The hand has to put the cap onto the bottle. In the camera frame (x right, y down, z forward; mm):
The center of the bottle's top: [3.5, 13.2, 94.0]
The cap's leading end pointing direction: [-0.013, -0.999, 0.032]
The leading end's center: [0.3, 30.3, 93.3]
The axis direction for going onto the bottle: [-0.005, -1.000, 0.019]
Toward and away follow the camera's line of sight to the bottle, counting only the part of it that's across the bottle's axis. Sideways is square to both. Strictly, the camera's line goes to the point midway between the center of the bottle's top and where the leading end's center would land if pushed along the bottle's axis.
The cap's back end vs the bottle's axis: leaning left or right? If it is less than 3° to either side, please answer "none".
none
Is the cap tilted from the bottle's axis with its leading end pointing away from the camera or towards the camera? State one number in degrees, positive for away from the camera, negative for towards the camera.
1
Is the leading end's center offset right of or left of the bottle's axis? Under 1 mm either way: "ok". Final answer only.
left
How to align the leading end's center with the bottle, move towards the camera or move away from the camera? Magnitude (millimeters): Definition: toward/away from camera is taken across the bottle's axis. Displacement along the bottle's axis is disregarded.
0 mm
